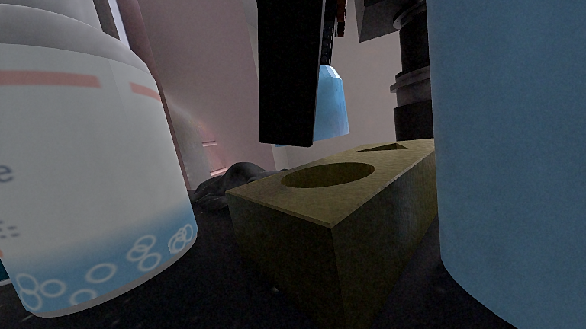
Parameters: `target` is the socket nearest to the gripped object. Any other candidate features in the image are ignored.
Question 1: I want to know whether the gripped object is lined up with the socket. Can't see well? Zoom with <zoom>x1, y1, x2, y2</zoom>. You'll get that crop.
<zoom>250, 80, 410, 240</zoom>
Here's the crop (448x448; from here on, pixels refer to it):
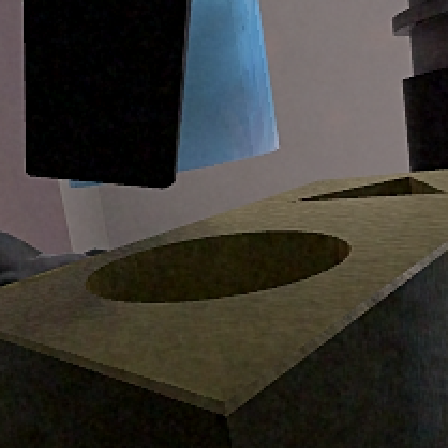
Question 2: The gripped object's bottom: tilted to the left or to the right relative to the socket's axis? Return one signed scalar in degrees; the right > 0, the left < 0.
0
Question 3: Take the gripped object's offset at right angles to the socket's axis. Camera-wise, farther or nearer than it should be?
Farther
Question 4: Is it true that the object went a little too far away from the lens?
Yes
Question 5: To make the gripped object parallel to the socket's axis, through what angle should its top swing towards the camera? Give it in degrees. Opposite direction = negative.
-1
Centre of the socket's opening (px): [210, 260]
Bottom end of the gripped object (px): [171, 167]
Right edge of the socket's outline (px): [344, 240]
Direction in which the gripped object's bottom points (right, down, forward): [0.19, 0.97, 0.16]
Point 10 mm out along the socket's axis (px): [201, 198]
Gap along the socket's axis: 15 mm
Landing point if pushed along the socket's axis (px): [184, 244]
